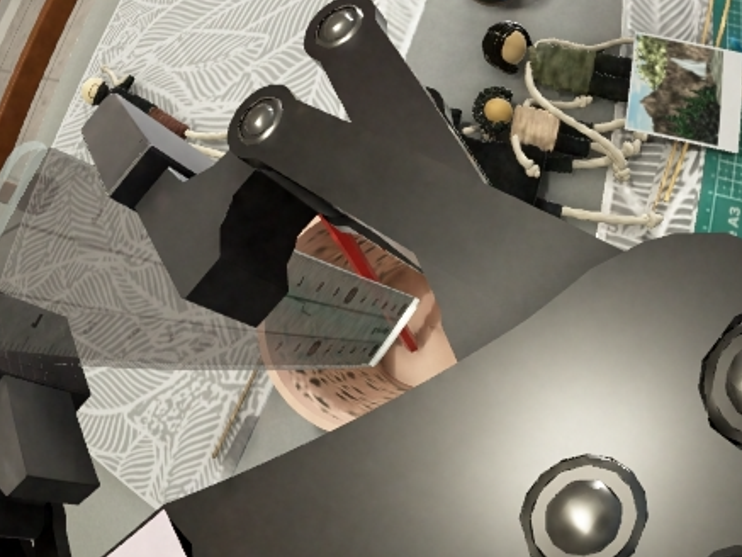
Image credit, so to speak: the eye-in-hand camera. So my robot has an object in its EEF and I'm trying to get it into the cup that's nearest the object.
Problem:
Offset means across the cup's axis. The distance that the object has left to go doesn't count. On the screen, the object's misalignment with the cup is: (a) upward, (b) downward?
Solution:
(b) downward

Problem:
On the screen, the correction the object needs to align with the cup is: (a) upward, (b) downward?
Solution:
(a) upward

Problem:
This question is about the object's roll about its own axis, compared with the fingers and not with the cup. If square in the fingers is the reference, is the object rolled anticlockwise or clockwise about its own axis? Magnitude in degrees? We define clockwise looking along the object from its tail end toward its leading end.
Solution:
9° anticlockwise

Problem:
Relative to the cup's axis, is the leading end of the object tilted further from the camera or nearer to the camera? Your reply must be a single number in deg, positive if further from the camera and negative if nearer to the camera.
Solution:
-1

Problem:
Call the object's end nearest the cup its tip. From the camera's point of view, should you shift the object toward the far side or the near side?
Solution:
The far side

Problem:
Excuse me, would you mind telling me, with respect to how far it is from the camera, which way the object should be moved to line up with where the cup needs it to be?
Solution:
Farther from the camera
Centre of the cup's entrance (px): (365, 316)
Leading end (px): (396, 332)
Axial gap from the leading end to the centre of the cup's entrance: 1.7 mm
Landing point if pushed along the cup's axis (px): (397, 332)
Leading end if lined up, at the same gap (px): (364, 316)
